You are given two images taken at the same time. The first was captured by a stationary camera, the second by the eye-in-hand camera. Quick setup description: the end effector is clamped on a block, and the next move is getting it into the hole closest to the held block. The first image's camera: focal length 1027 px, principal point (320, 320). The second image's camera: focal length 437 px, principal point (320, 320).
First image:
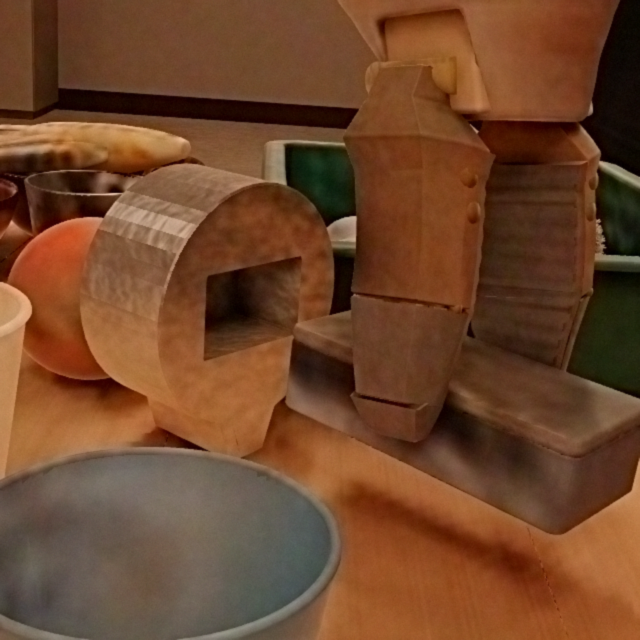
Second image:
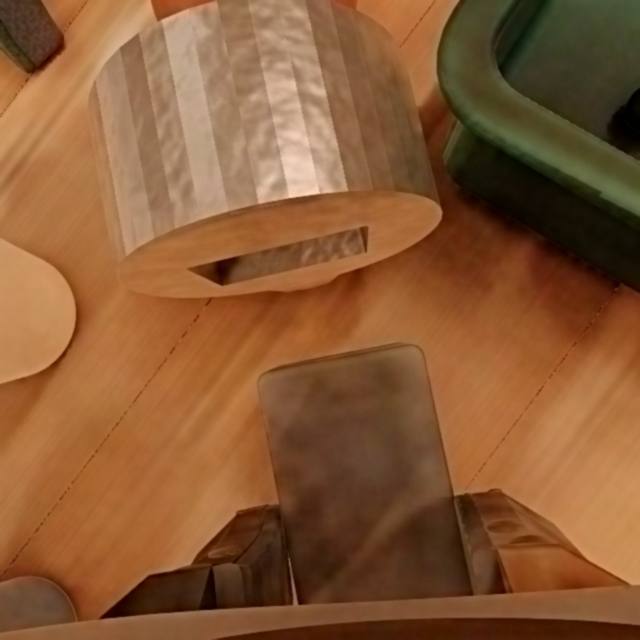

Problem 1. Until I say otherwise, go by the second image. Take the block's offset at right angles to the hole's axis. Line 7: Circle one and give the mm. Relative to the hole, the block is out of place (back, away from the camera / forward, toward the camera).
Back, away from the camera, 10.9 mm
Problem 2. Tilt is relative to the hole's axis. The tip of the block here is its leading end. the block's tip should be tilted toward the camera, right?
no
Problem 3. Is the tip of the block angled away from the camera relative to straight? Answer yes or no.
no
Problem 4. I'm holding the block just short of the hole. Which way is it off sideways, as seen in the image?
Right.
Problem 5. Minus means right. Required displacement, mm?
10.7 mm
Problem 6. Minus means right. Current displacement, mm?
-10.7 mm
